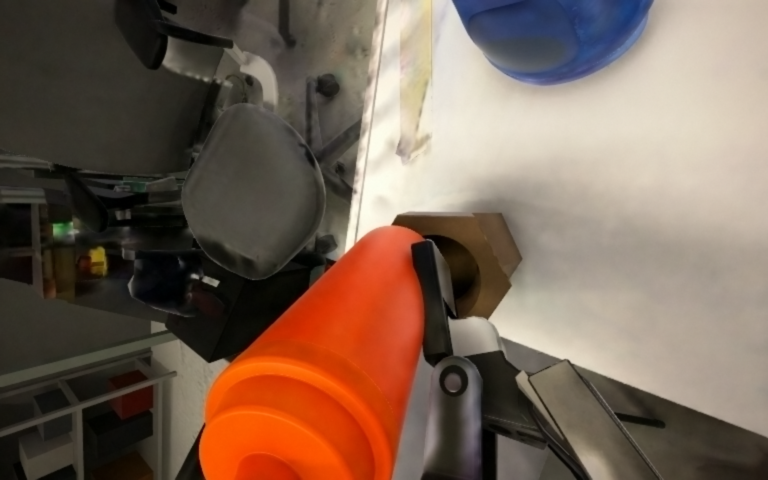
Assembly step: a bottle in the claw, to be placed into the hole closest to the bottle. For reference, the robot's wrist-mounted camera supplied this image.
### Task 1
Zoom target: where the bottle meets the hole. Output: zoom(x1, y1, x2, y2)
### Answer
zoom(240, 70, 650, 480)
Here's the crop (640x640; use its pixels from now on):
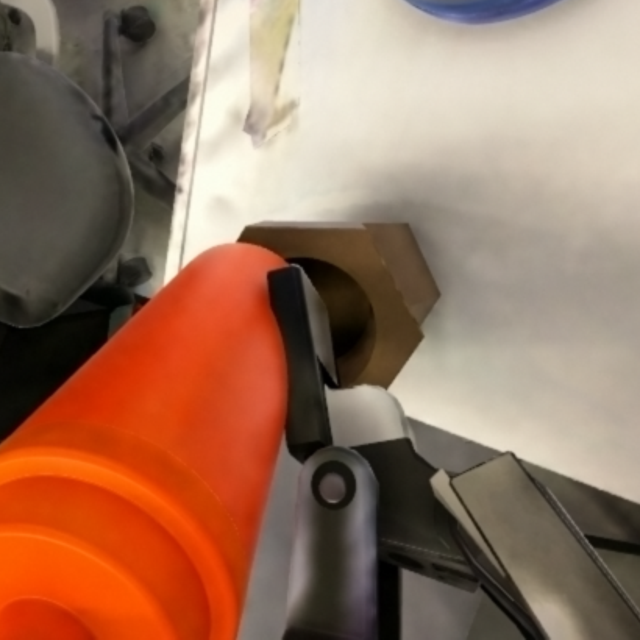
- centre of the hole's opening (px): [301, 329]
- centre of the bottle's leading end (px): [241, 307]
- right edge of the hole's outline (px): [376, 333]
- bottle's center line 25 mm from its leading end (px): [217, 348]
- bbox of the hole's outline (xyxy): [230, 257, 376, 399]
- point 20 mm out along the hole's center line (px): [295, 350]
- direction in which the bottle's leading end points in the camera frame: [0.23, -0.28, 0.93]
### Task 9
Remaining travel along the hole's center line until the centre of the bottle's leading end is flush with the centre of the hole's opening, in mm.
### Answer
Hard to tell from nearly end-on: roughly 0 to 15 mm. A look from the side would help.
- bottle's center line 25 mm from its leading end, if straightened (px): [220, 329]
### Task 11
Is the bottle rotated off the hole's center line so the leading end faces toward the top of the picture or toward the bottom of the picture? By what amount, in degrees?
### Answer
10 deg up
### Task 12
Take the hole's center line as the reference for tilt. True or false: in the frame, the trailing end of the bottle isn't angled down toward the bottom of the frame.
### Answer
False
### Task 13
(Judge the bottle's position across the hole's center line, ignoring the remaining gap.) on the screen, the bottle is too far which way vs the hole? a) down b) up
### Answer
b
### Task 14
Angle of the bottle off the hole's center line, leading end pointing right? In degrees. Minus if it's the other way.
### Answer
+2
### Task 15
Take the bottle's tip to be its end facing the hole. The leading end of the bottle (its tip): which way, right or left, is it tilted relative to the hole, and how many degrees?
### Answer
Right, 2°
